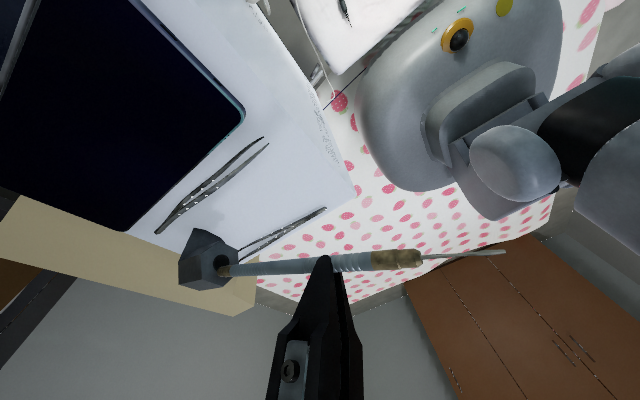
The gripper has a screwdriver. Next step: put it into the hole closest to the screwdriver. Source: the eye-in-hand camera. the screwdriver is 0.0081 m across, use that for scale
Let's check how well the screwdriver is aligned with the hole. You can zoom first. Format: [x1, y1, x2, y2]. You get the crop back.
[180, 220, 280, 320]
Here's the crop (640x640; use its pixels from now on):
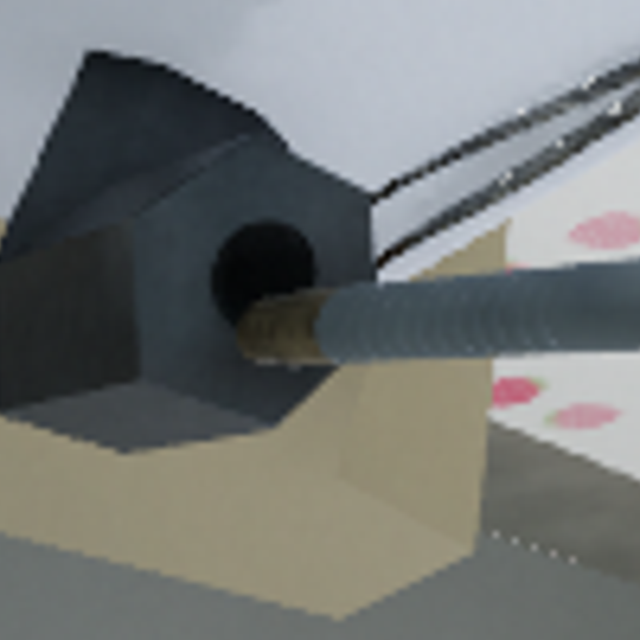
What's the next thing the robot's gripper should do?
Tilt the screwdriver's tail end 5° toward the top of the picture, pivoting on its leading end. Shift the screwdriver 6.1 mm toward the top of the picture and 2.2 mm away from the viewer. Then guide it straight in.
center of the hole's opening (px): [265, 276]
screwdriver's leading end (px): [261, 330]
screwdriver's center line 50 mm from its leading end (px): [541, 310]
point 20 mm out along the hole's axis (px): [364, 249]
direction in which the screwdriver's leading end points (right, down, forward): [-0.82, 0.23, 0.53]
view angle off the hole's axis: 30°
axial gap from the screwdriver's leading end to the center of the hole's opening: 1.4 mm
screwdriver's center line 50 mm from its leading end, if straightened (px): [543, 264]
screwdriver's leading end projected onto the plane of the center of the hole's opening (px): [254, 332]
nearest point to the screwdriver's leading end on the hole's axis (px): [272, 274]
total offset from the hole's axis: 6.5 mm
